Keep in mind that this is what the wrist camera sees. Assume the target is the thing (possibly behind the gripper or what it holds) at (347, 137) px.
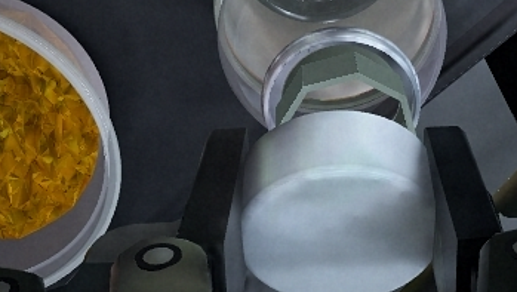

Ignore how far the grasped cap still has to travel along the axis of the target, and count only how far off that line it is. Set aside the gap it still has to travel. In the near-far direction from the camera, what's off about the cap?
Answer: It's too near the camera.

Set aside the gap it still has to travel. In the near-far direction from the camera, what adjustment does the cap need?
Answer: Move it farther from the camera.

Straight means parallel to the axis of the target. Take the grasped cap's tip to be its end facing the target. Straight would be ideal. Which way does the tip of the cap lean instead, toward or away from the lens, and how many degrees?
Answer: Toward the lens, 15°

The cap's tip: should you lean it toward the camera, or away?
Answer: away

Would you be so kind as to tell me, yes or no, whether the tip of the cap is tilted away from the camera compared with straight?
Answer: No

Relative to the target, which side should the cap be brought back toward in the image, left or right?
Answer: Right

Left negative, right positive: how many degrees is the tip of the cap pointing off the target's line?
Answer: 2°
